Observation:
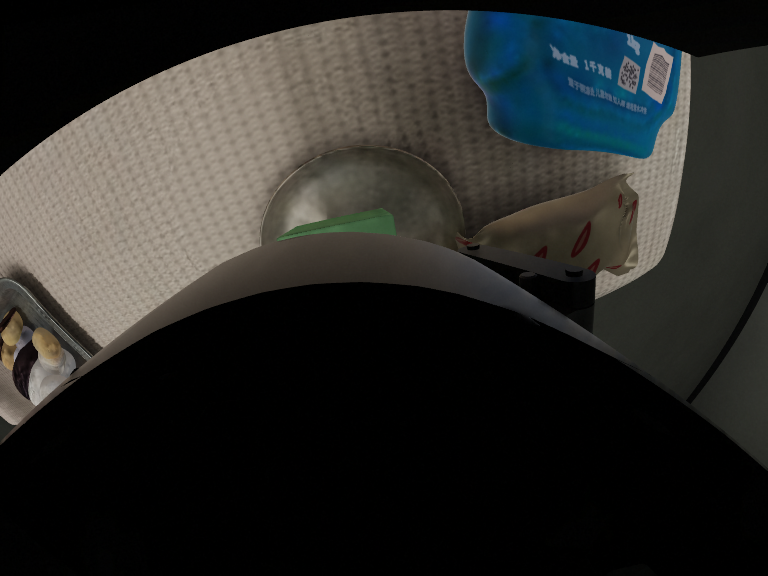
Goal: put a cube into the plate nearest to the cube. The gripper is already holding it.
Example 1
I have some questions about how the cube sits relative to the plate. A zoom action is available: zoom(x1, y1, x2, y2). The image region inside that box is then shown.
zoom(30, 0, 500, 470)
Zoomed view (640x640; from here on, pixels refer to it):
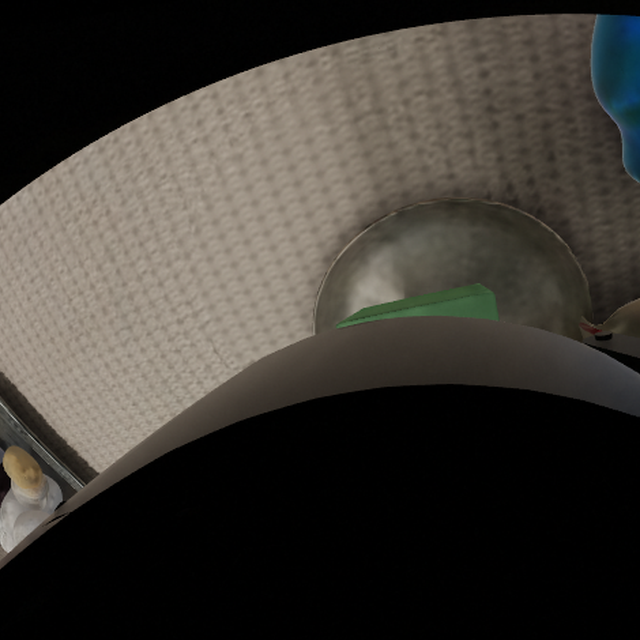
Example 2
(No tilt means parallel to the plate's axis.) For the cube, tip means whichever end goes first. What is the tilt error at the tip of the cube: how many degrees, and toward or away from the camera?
20° away from the camera
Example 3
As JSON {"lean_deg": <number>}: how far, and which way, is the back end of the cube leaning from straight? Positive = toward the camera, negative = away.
{"lean_deg": 20}
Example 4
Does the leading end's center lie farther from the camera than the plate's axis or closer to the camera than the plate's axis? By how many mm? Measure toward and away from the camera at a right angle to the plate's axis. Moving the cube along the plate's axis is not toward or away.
Closer, 12.4 mm
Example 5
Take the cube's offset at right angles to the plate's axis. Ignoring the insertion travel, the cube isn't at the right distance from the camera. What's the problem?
It's too close to the camera.
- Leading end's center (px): (432,352)
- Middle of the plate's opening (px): (455,339)
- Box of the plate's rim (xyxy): [316, 202, 586, 441]
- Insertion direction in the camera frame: [-0.13, -0.61, 0.79]
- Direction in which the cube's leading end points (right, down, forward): [-0.10, -0.30, 0.95]
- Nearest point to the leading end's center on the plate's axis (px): (461,373)
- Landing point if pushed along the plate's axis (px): (429,320)
